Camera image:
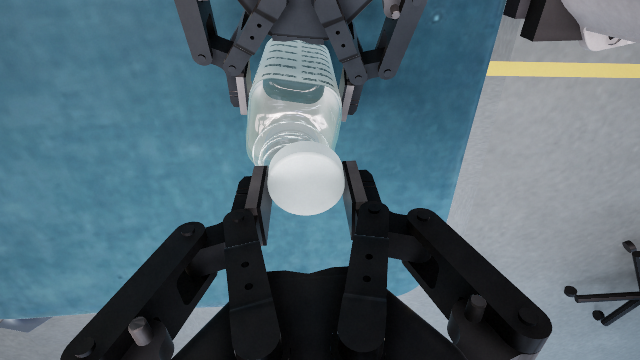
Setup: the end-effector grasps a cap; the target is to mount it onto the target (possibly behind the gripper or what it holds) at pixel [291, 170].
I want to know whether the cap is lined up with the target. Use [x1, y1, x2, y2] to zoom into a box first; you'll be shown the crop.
[220, 100, 360, 240]
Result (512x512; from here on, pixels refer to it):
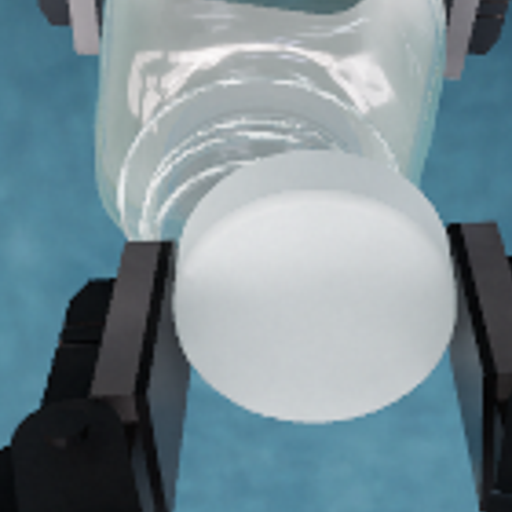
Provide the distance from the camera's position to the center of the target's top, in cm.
18.2 cm
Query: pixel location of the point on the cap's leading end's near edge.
(317, 148)
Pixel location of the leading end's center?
(314, 270)
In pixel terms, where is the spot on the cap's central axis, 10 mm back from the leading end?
(315, 310)
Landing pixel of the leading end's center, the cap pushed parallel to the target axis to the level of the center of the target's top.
(314, 251)
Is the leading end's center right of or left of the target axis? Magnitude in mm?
right, 7.9 mm
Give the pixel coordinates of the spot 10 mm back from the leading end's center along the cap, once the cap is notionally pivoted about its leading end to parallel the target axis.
(315, 311)
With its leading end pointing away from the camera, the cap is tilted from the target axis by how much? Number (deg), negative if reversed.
0.8
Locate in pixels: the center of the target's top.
(260, 256)
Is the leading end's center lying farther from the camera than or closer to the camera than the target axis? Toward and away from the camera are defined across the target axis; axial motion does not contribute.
closer
